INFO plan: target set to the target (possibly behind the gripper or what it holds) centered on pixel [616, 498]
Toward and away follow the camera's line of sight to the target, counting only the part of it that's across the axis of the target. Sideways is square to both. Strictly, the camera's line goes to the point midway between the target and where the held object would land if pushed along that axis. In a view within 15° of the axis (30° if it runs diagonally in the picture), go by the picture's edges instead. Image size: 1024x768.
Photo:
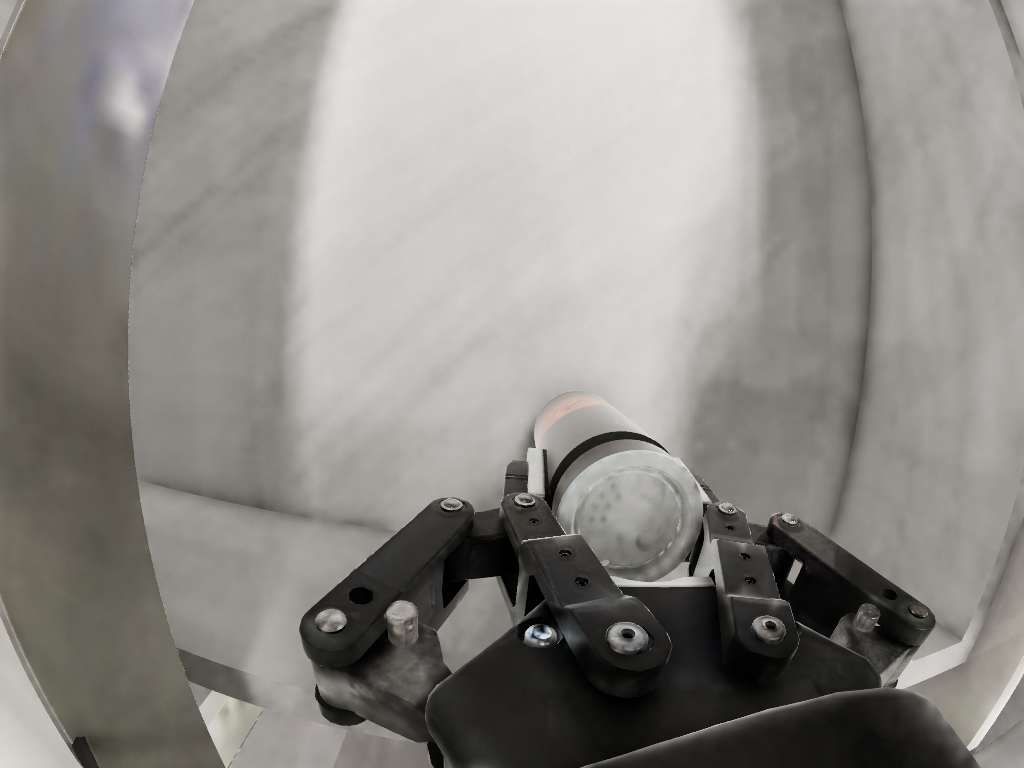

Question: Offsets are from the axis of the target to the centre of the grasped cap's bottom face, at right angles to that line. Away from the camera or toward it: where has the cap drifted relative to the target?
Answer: Away from it
